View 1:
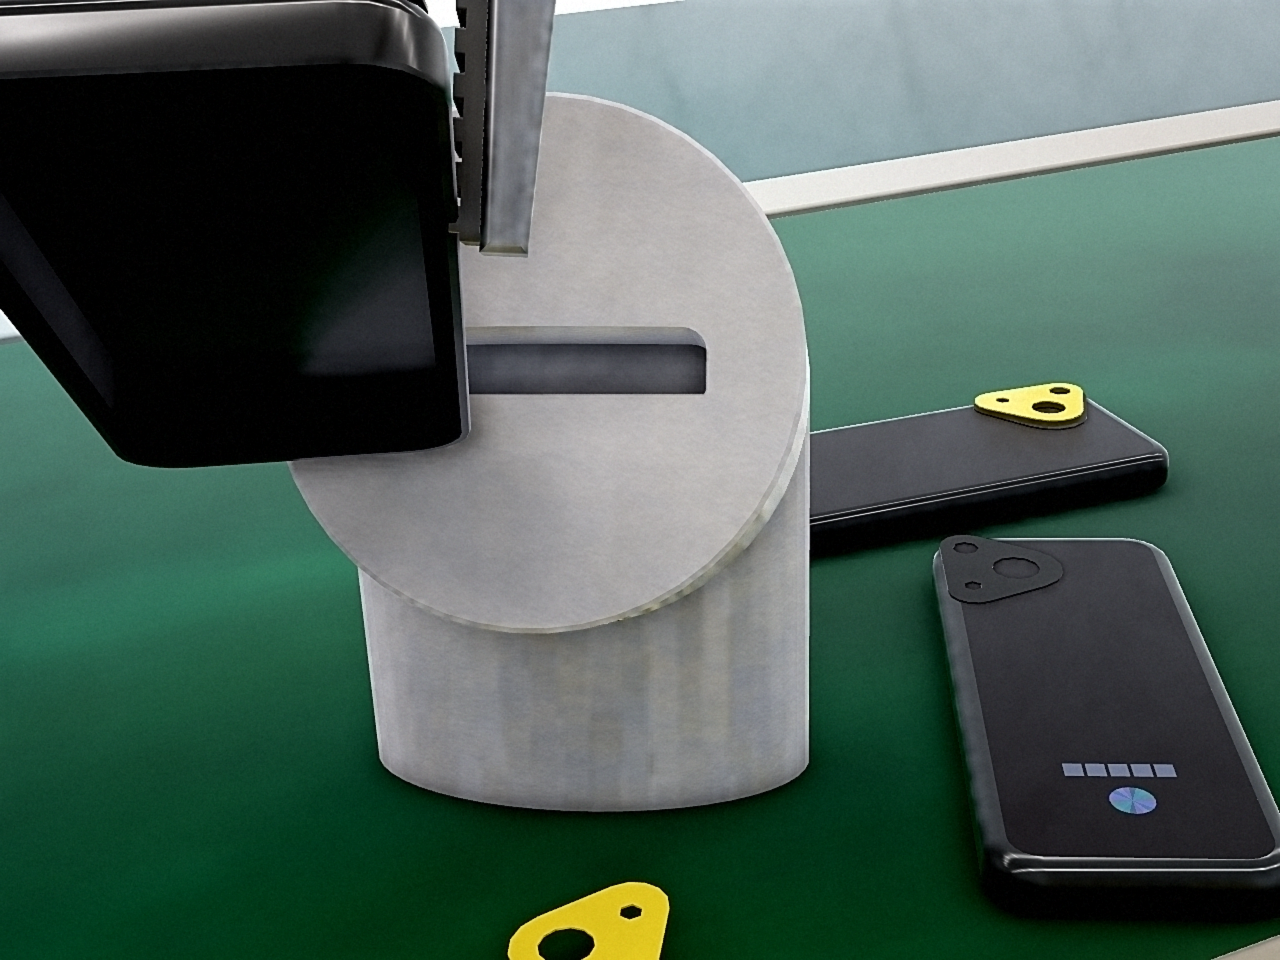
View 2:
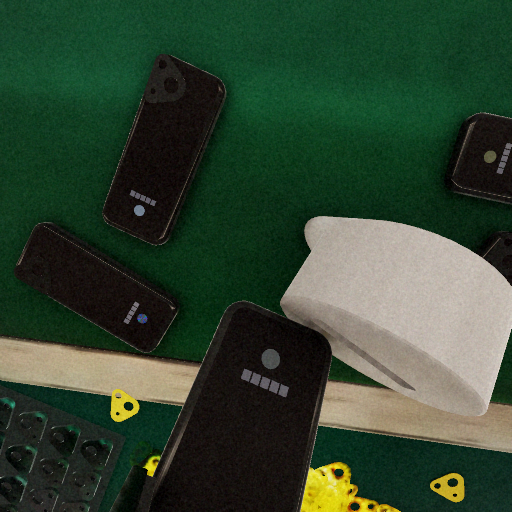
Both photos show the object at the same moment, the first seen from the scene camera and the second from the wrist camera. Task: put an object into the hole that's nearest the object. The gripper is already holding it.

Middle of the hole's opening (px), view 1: (532, 360)
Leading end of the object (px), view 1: (300, 435)
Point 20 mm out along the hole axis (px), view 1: (506, 342)
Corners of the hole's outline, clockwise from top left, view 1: (363, 326), (706, 325), (706, 394), (362, 394)
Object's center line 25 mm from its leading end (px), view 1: (278, 380)
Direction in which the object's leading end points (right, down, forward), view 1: [-0.08, 0.25, 0.96]
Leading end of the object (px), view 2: (282, 317)
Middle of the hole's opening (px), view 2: (362, 354)
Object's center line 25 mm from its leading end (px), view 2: (263, 378)
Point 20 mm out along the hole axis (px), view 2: (339, 402)
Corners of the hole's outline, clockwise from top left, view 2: (308, 318), (318, 318), (420, 392), (402, 386)
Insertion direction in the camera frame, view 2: [0.55, -0.77, 0.32]
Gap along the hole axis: 4.7 mm
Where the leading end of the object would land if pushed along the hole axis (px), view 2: (288, 308)
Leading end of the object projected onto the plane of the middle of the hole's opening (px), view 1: (309, 437)
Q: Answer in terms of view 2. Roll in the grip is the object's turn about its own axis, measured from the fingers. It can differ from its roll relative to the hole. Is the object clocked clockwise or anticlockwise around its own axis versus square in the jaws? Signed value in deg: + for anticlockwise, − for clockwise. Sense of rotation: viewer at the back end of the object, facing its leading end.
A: 6
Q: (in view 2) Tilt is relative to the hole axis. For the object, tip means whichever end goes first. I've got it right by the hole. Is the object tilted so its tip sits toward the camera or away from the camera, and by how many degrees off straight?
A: Tip away from the camera, 7°
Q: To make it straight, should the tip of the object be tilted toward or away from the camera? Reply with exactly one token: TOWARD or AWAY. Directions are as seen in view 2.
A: TOWARD
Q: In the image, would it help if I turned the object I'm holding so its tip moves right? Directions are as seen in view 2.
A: Yes
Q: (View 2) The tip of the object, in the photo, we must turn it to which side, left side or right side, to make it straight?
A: right
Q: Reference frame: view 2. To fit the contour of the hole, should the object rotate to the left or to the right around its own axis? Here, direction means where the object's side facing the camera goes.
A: Right
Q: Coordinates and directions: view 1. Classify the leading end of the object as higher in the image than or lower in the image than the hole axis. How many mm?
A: 10.7 mm lower
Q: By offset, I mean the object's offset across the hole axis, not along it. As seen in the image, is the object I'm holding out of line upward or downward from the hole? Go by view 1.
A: downward
